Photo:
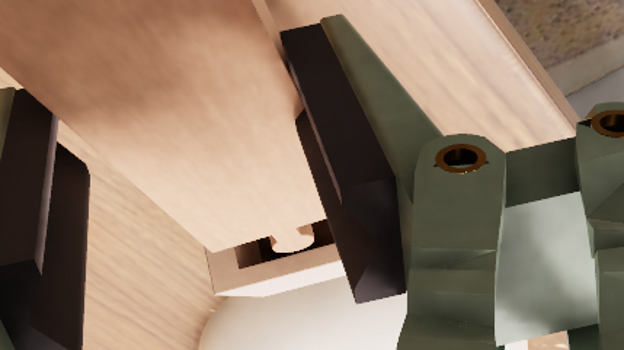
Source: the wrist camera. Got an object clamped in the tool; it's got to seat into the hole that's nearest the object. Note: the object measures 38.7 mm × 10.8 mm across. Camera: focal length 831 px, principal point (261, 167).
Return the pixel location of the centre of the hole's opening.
(300, 228)
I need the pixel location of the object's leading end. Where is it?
(294, 232)
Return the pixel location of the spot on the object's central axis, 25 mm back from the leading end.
(270, 202)
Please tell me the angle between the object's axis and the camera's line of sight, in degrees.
22°
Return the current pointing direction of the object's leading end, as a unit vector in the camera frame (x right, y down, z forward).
[0.26, 0.37, 0.89]
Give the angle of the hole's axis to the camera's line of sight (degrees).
17°
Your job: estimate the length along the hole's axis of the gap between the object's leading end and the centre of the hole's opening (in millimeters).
4 mm
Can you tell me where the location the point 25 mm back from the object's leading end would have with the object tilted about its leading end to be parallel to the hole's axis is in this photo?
(264, 224)
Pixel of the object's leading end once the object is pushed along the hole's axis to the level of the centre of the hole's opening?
(298, 233)
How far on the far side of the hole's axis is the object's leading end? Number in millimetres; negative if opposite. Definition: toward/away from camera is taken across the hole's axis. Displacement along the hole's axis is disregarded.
0
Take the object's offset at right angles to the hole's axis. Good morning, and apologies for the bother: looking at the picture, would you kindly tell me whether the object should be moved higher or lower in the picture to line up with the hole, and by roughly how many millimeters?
Higher, by 2 mm
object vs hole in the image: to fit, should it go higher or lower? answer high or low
high
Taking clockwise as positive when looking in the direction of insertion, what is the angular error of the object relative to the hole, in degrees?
-3°
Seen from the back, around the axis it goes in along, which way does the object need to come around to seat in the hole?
Clockwise
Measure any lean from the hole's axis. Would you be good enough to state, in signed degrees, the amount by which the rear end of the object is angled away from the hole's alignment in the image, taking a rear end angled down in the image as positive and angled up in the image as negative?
-13°
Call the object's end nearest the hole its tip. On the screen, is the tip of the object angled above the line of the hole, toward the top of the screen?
No
